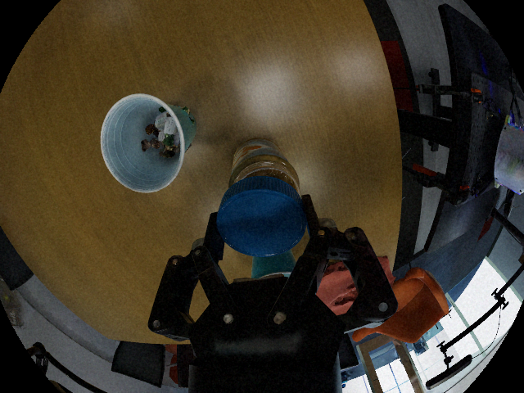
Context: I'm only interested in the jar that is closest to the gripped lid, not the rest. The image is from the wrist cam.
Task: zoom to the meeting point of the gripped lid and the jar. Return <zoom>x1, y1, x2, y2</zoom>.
<zoom>160, 140, 320, 300</zoom>
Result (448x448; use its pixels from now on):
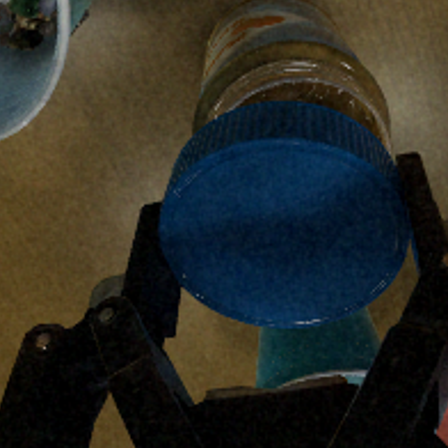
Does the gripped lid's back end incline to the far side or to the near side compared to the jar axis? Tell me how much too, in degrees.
Far side, 4°
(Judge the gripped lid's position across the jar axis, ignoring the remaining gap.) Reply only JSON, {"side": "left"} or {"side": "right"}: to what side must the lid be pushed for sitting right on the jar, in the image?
{"side": "right"}
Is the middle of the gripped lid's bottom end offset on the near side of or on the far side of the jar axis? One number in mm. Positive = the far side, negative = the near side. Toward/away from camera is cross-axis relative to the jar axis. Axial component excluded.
1.9
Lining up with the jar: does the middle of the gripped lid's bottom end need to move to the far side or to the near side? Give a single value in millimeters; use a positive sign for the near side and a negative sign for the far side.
1.9
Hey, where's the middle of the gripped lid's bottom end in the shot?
(284, 205)
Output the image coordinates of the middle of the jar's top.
(299, 168)
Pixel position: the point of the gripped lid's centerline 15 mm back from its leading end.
(283, 238)
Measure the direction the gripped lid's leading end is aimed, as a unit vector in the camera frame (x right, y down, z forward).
[0.02, -0.54, 0.84]
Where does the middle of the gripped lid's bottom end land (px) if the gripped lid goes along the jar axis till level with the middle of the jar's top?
(280, 176)
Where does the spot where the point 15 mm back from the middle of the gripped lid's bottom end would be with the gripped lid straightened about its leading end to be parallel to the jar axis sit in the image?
(289, 234)
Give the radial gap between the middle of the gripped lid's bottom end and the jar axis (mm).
7.1 mm
